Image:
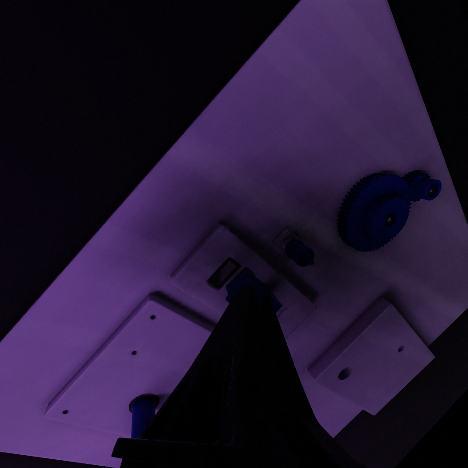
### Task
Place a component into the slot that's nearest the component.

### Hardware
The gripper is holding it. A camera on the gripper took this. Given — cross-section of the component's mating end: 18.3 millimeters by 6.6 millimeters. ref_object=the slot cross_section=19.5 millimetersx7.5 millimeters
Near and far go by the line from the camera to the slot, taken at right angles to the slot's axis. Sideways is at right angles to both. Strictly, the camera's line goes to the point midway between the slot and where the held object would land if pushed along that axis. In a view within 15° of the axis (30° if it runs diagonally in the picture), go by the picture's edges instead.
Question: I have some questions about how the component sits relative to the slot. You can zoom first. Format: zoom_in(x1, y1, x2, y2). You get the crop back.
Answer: zoom_in(190, 210, 290, 310)
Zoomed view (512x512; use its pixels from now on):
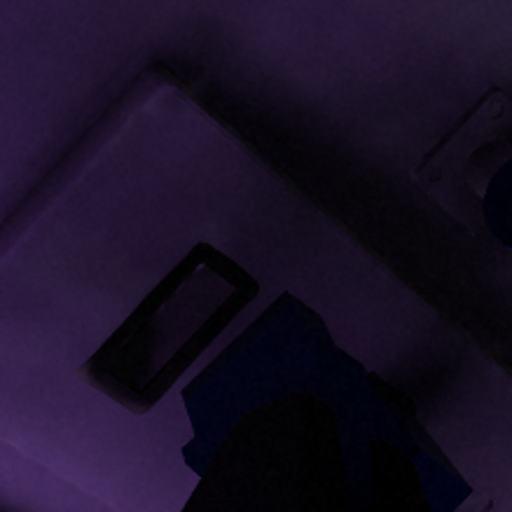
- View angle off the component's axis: 43°
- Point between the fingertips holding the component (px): [312, 431]
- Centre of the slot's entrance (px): [170, 329]
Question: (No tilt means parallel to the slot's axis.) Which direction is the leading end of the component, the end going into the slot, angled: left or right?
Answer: right
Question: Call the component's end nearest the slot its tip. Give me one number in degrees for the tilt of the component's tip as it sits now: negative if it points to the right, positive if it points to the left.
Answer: -6°
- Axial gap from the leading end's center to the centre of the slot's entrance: 15.7 mm
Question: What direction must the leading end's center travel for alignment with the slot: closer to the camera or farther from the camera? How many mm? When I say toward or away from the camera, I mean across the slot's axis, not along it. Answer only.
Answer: 2.0 mm farther
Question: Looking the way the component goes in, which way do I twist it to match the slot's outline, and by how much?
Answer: Clockwise, 2°
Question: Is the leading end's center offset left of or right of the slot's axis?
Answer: Right
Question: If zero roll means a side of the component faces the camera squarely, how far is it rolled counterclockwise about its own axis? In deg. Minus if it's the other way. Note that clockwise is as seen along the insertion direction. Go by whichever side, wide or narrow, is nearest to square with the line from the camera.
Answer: 27
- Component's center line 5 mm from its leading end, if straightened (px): [264, 376]
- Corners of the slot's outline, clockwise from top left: [201, 261], [239, 290], [140, 396], [100, 369]
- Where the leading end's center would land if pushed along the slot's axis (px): [211, 290]
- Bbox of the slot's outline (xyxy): [100, 261, 239, 396]
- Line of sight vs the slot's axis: 35°
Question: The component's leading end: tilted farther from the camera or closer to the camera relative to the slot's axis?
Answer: Closer
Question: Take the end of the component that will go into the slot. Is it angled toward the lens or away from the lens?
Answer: Toward the lens
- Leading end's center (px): [250, 353]
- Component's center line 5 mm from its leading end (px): [261, 380]
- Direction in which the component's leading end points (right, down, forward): [-0.24, -0.48, 0.84]
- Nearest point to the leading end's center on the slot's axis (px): [206, 395]
